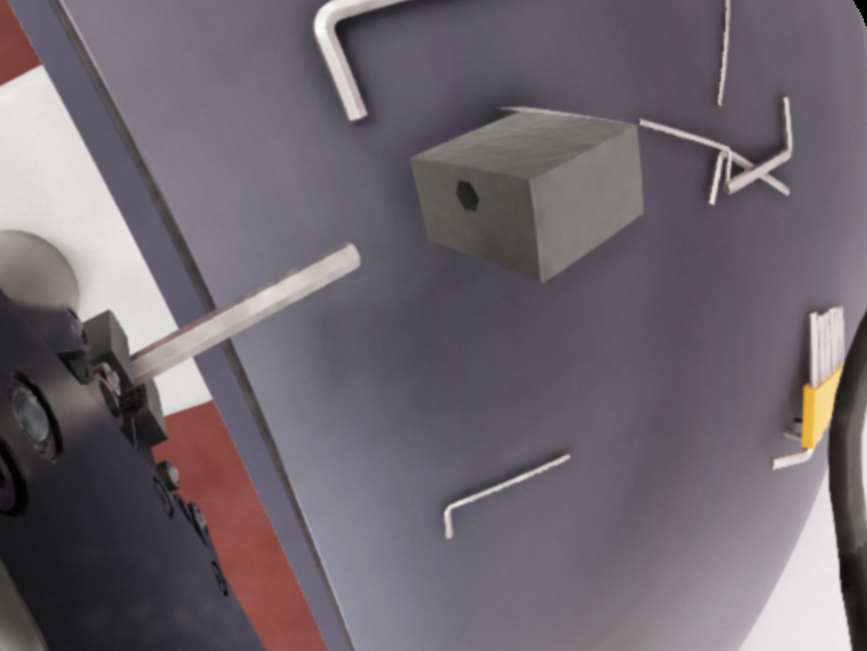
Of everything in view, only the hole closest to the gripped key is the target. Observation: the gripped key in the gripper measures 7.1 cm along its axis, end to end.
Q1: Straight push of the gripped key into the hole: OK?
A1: No. Tilt the gripped key's rear end 5° nearer to the camera, pivoting on its leading end. Shift the gripped key 4.1 mm further from the camera. Then guide it straight in.
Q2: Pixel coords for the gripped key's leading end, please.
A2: (353, 252)
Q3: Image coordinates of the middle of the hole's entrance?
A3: (467, 196)
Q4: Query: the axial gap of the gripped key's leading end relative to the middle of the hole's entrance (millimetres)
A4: 33.2 mm
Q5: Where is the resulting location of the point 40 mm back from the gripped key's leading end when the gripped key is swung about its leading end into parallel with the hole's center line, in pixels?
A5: (155, 353)
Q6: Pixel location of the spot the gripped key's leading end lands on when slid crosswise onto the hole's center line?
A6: (345, 257)
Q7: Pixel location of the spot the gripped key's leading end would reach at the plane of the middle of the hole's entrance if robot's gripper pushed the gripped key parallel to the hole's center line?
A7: (477, 190)
